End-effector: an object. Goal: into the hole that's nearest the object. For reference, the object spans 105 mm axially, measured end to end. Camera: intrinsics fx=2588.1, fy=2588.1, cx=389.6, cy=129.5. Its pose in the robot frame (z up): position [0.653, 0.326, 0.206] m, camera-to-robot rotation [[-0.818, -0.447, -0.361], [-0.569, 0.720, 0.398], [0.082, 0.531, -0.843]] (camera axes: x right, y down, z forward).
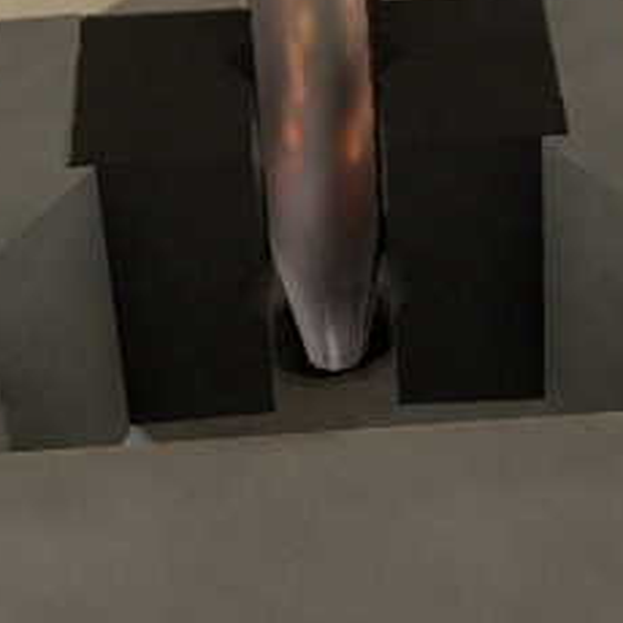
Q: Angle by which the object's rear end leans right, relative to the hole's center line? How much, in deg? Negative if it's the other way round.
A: 9
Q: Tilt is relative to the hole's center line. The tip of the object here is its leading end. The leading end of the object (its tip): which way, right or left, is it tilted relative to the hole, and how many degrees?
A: Left, 9°
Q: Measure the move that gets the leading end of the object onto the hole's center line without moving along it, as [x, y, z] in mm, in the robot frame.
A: [0.6, 0.6, -9.6]
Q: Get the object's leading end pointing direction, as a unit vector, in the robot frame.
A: [-0.61, 0.79, 0.07]
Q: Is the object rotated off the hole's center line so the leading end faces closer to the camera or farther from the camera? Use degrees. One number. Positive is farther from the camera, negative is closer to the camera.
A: -3
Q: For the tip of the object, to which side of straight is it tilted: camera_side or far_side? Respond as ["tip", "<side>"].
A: ["tip", "camera_side"]
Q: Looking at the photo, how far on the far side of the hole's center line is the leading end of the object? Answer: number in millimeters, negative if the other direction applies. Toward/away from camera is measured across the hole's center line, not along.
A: -9.7
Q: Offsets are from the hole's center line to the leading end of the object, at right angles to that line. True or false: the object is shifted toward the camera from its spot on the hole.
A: True
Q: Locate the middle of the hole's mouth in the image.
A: (331,332)
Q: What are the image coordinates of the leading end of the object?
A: (336,354)
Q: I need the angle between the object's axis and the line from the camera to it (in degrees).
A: 57
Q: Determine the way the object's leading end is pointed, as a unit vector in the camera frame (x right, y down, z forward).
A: [0.05, 0.88, 0.47]
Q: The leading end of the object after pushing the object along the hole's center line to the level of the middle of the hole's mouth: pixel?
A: (355,421)
